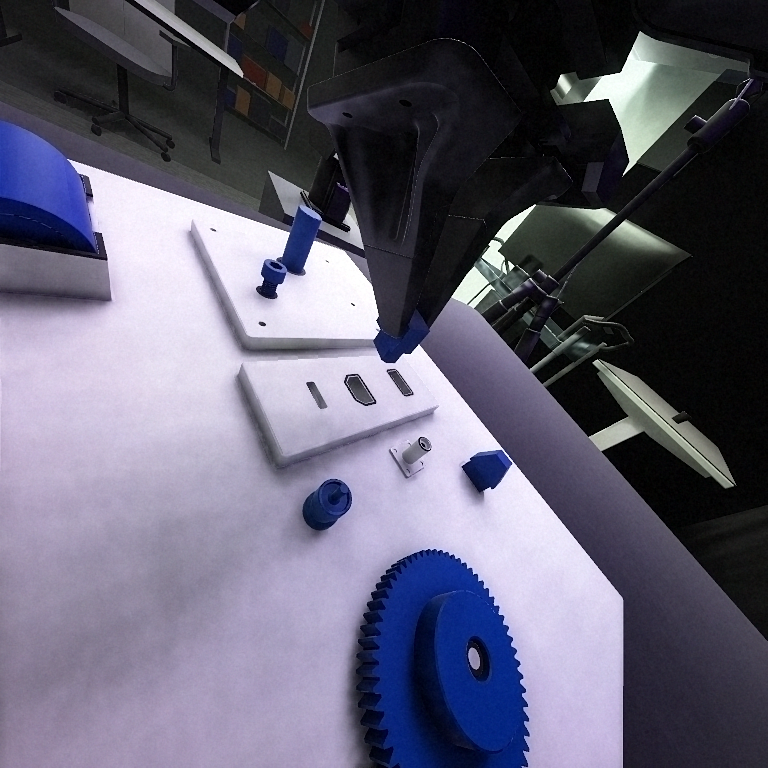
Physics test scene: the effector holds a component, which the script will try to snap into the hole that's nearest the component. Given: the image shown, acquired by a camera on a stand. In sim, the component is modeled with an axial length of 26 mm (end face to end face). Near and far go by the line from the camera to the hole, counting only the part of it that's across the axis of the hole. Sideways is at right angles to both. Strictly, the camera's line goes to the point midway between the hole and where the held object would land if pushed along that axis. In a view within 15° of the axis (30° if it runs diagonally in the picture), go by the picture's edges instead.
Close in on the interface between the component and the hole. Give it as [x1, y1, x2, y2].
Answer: [320, 320, 440, 440]
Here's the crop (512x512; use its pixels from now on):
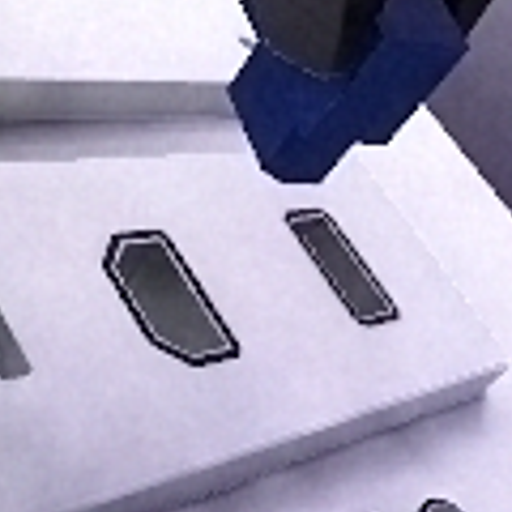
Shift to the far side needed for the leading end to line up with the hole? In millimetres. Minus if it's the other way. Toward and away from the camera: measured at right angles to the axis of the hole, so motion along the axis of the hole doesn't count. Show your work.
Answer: Leading end at (270, 130), hole at (165, 296)
Gap along the axis ≈ 27.0 mm
Pushed straight in, it lands at (167, 270)
Its miss has a component of 22.1 px to the far side
Scale that way ≈ 4.72 px/mm
Offset = 22.1 / 4.72 = 4.7 mm
Answer: -4.7
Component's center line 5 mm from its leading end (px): (290, 103)
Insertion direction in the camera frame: [-0.52, 0.63, 0.58]
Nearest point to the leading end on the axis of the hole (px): (271, 156)
